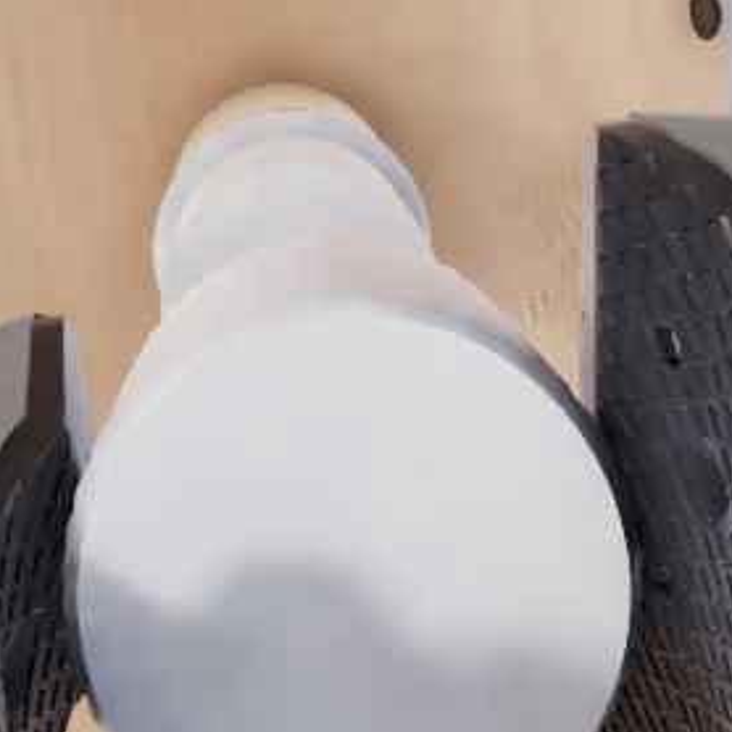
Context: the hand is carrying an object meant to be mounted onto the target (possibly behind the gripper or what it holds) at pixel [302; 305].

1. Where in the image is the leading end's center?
[334, 453]
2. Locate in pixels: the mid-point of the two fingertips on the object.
[328, 325]
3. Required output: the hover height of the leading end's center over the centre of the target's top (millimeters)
32.8 mm
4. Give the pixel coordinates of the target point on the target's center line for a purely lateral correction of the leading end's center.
[323, 420]
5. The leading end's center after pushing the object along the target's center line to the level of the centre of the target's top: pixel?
[310, 329]
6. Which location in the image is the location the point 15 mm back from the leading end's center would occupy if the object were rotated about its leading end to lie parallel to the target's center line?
[351, 546]
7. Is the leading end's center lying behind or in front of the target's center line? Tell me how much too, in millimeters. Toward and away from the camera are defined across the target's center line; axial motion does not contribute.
behind, 2.9 mm
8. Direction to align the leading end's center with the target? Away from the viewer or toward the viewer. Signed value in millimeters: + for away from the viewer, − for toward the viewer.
-2.9
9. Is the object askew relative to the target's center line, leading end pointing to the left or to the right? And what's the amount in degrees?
right, 1 deg
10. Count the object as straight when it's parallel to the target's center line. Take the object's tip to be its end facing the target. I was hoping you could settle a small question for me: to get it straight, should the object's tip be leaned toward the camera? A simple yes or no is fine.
Yes
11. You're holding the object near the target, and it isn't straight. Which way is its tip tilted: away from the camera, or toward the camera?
away
